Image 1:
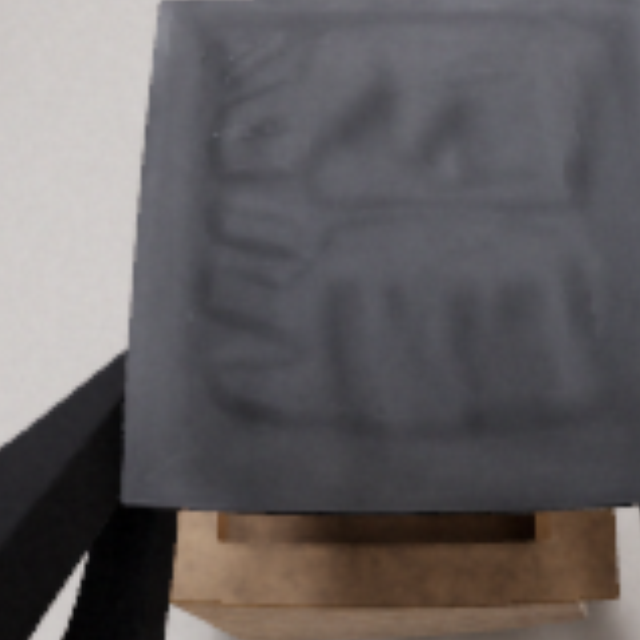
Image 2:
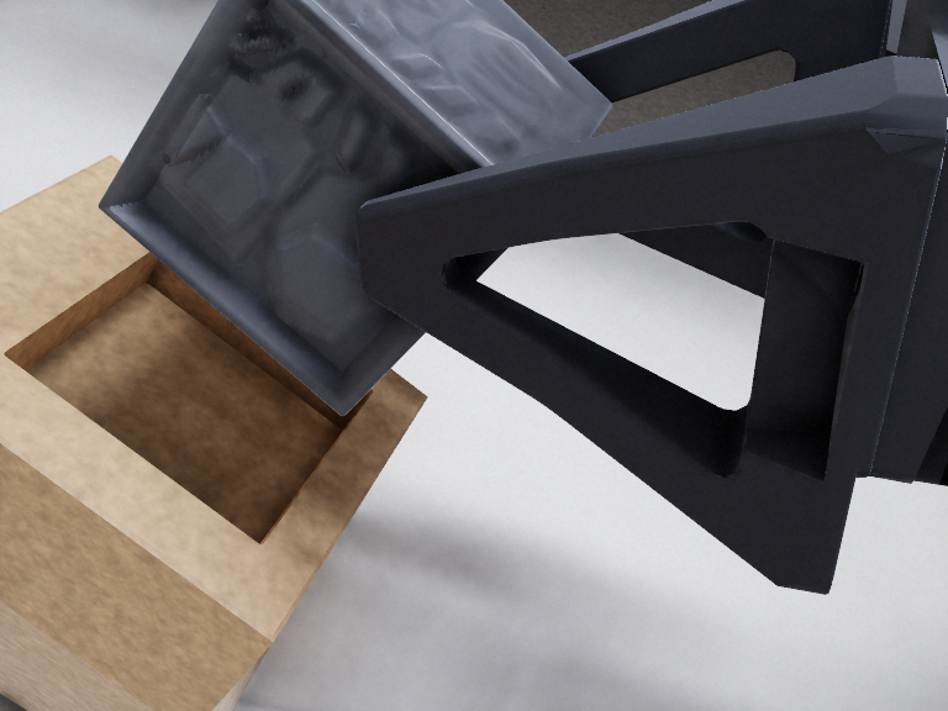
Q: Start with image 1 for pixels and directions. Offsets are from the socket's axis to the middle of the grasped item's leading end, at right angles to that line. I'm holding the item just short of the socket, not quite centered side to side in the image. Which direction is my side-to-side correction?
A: Leftward.
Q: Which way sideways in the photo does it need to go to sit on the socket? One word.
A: left
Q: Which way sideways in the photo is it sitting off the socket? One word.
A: right
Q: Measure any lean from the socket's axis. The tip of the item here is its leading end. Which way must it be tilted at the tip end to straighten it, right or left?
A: left
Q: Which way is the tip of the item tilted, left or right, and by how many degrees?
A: Right, 3 degrees
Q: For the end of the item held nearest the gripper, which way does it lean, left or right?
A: left
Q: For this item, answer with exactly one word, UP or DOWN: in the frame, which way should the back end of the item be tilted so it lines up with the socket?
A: UP
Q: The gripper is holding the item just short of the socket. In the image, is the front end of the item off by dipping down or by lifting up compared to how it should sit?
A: up
